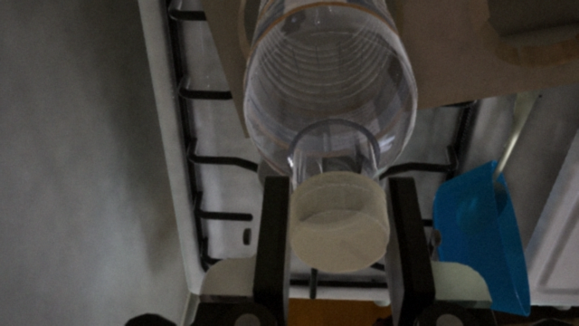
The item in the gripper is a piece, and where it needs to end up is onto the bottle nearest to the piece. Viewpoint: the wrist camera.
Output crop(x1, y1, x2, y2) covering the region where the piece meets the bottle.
crop(270, 110, 420, 260)
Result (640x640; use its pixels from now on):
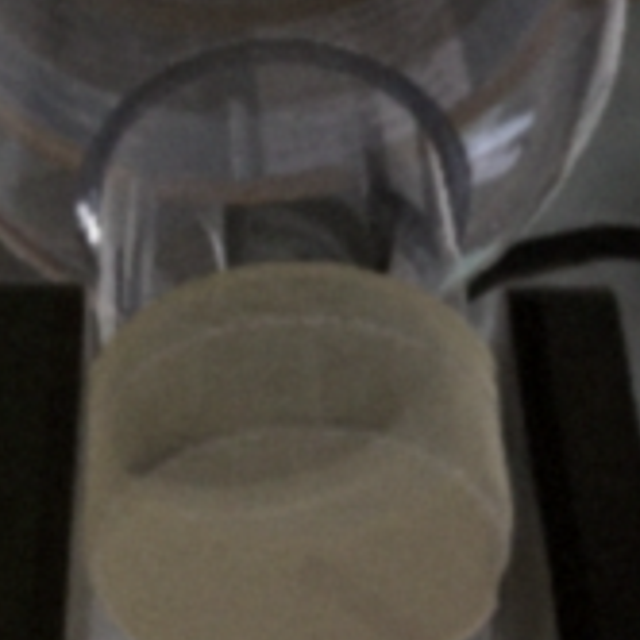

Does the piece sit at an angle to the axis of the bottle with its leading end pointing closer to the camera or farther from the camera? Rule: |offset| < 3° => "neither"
Closer

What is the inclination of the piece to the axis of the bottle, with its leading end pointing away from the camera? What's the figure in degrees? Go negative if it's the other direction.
-5

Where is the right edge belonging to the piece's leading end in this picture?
[503, 402]

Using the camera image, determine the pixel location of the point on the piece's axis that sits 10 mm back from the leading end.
[297, 531]

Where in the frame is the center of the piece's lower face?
[291, 415]

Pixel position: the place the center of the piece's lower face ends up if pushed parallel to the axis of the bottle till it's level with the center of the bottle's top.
[285, 352]

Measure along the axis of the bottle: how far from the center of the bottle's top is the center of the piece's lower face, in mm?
7 mm

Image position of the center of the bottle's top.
[280, 305]

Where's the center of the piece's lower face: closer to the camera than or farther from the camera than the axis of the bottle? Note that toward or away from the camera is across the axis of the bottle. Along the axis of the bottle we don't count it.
Farther

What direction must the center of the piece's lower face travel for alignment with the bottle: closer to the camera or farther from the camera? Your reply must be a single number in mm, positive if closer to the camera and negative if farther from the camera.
4

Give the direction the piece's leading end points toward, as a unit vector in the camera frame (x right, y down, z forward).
[0.03, -0.66, 0.75]

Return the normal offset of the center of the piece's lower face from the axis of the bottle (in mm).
4 mm
